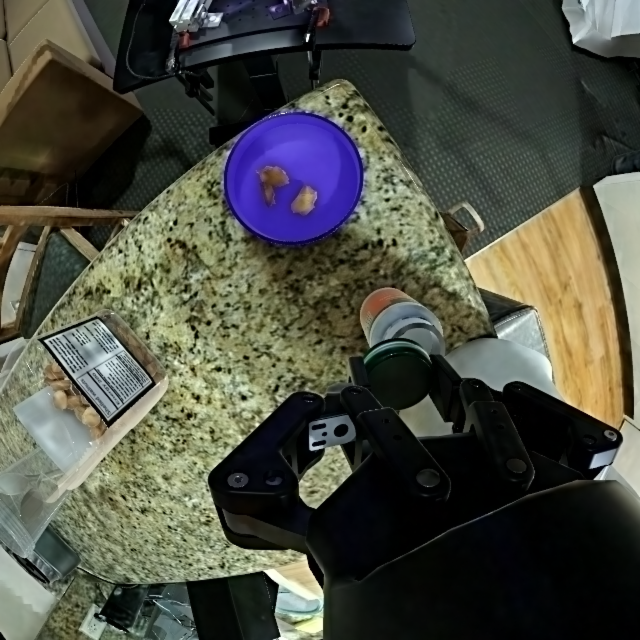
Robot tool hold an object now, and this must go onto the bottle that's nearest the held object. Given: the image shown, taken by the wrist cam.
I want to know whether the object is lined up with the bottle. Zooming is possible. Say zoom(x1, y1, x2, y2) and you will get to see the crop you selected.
zoom(290, 270, 500, 480)
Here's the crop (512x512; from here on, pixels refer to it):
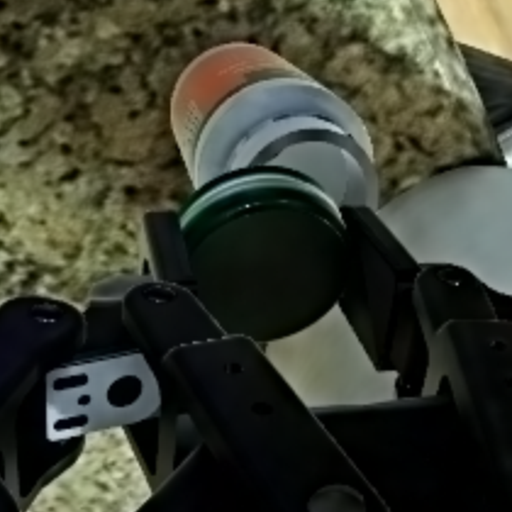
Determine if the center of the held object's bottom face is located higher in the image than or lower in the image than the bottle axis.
lower
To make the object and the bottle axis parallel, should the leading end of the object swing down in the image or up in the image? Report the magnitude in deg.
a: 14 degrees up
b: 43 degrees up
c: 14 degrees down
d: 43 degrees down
c
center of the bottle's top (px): (308, 201)
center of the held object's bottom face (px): (254, 240)
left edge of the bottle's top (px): (234, 202)
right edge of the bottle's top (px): (379, 200)
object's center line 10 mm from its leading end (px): (262, 267)
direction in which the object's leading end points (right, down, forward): [0.02, -0.46, 0.89]
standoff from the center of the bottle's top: 17.6 mm
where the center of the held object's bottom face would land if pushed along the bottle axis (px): (240, 212)
